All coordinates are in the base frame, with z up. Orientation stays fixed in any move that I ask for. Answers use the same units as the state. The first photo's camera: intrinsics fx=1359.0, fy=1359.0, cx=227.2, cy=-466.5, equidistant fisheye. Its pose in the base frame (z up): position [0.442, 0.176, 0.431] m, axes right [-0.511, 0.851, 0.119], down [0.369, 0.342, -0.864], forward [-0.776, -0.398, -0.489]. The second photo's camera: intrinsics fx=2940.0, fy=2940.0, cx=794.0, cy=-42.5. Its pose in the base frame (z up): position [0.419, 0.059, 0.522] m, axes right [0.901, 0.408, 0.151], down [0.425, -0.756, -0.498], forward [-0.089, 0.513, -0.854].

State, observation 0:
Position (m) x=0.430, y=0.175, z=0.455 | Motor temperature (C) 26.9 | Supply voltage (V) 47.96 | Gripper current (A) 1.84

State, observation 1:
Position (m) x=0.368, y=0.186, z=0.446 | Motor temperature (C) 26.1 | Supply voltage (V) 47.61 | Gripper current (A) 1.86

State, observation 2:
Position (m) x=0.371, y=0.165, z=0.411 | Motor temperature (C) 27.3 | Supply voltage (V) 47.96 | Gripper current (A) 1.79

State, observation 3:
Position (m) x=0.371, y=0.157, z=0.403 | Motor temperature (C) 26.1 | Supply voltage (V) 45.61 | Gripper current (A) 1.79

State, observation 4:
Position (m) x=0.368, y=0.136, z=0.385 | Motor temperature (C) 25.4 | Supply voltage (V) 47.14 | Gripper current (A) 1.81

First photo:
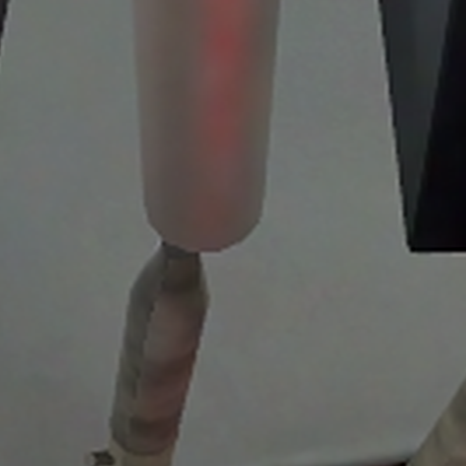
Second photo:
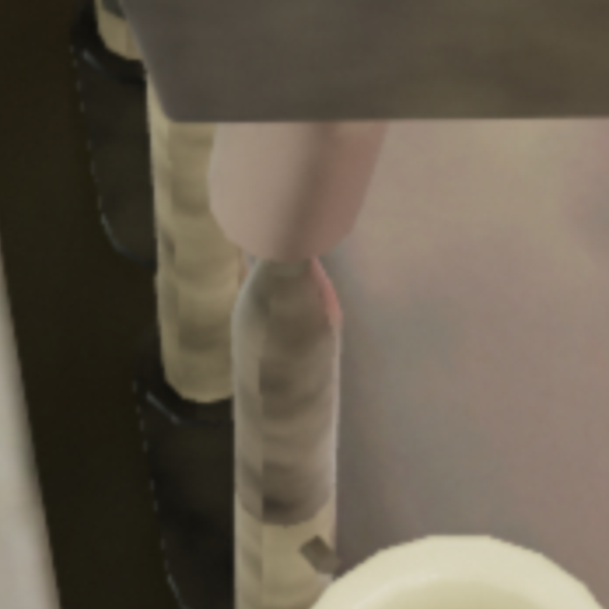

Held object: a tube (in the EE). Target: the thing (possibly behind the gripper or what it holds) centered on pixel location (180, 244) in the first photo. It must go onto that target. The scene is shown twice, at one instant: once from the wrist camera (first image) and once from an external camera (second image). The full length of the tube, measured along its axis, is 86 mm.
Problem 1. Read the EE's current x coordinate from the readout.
0.368 m

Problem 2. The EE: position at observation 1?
x=0.368, y=0.186, z=0.446

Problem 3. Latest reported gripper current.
1.81 A

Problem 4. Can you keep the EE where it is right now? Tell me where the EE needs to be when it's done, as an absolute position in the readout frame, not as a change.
x=0.368, y=0.136, z=0.385
